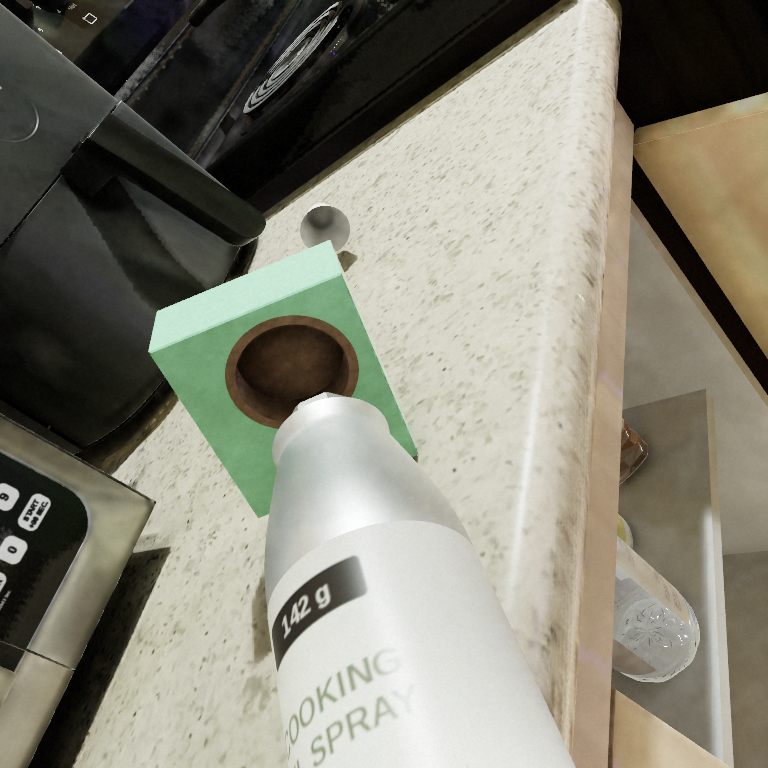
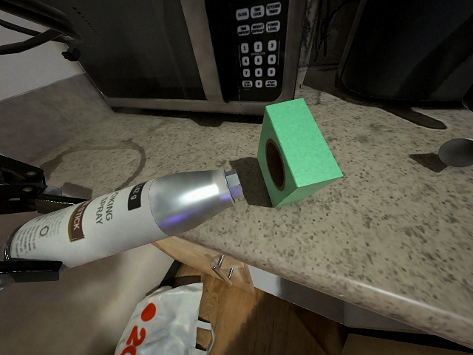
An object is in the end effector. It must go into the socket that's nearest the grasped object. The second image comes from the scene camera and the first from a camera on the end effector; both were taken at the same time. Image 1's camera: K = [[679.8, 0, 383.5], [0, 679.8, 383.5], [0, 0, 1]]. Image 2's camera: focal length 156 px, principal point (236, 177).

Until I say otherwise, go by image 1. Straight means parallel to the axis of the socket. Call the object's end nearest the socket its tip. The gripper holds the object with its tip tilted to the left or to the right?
The tip is tilted to the left.

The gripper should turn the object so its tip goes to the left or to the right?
So the tip goes to the right.

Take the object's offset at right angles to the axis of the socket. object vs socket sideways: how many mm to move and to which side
7.8 mm, left

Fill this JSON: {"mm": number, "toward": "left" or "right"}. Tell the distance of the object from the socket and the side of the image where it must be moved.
{"mm": 7.8, "toward": "left"}

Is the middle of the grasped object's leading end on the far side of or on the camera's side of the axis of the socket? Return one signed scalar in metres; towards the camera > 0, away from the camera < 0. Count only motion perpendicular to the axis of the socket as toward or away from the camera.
0.0009

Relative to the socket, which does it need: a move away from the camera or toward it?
away

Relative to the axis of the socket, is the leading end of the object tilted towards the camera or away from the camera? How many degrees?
4.6° towards

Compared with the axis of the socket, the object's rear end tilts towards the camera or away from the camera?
away

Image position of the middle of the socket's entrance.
(293, 375)

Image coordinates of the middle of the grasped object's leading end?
(325, 423)

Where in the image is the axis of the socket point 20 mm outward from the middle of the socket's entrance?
(297, 406)

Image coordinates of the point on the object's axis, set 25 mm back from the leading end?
(341, 478)

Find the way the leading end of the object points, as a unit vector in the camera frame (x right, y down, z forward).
[-0.25, -0.58, 0.77]

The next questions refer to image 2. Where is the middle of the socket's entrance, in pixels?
(274, 165)

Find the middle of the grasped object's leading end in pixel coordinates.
(239, 182)

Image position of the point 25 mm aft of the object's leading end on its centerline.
(212, 191)

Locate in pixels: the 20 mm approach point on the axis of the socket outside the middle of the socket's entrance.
(252, 170)

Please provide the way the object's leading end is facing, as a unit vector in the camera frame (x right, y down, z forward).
[0.95, -0.31, -0.03]

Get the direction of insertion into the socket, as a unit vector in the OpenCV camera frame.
[0.97, -0.24, 0.04]

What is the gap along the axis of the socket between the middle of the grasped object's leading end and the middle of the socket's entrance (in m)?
0.0335

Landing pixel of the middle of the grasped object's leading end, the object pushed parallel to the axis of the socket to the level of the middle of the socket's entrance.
(276, 173)

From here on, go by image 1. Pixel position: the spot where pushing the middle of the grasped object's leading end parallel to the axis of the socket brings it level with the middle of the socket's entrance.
(314, 369)

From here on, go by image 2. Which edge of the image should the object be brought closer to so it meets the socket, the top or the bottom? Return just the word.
top

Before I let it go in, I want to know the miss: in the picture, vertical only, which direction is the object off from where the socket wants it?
Down
